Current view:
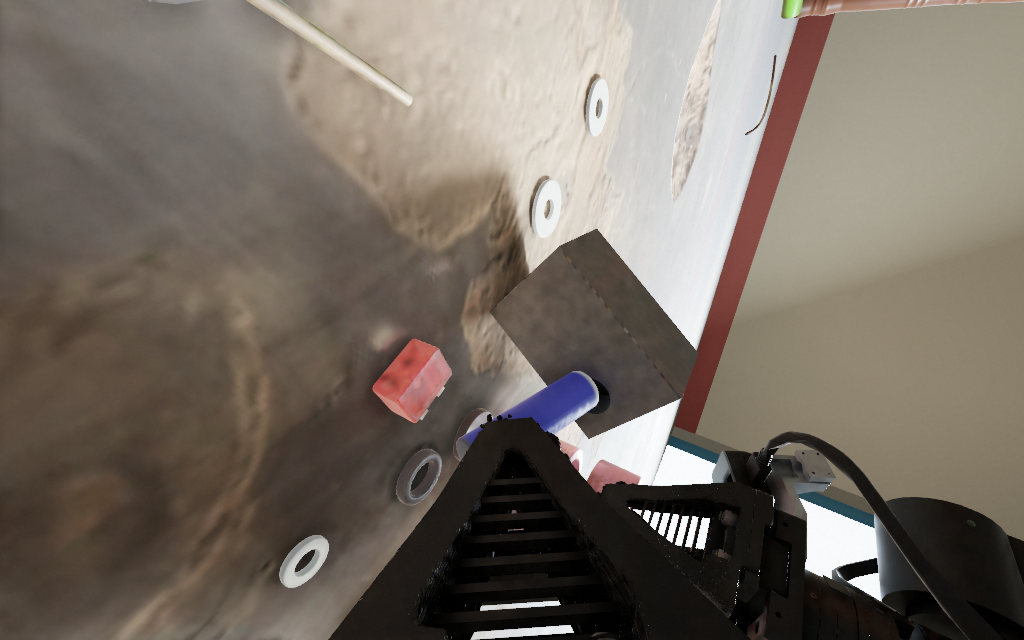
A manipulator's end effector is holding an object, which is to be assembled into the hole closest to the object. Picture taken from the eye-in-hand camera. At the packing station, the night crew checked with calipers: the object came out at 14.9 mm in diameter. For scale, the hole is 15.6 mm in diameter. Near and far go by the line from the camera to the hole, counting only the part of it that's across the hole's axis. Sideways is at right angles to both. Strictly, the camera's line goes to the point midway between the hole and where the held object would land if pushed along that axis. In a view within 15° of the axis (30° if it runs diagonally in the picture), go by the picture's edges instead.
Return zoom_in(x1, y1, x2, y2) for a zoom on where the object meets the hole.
zoom_in(510, 320, 630, 440)
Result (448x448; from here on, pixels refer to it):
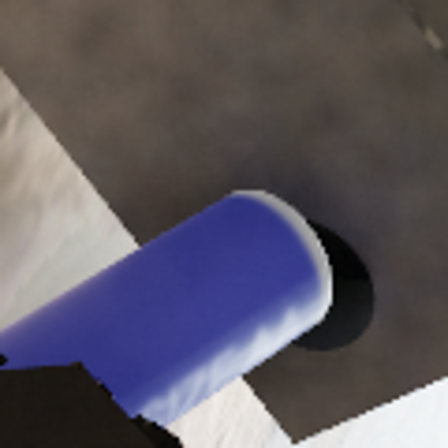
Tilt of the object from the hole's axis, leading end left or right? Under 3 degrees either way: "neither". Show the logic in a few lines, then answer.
Leading end at (285, 250)
20 mm back along its center line: (141, 341)
If it were straight, that would be at (200, 358)
The difference has a component of 58.5 px left
At about 11.3 px/mm, that's 58.5 / 11.3 = 5.2 mm
Its tail end leans asin(5.2 / 20) = 15° that way, so its leading end points right
So: Right
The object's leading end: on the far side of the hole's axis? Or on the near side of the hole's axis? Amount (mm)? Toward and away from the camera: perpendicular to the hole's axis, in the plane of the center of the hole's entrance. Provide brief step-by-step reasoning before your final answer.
Leading end at (285, 250), hole at (300, 283)
Gap along the axis ≈ 2.4 mm
Pushed straight in, it lands at (294, 238)
Its miss has a component of 32.1 px to the near side
Scale that way ≈ 7.73 px/mm
Offset = 32.1 / 7.73 = 4.2 mm
So: 4.2 mm to the near side
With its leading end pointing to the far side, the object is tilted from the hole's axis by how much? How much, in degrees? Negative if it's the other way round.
-12
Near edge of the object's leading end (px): (310, 210)
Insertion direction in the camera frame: [0.53, -0.35, 0.77]
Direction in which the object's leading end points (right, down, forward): [0.77, -0.33, 0.55]
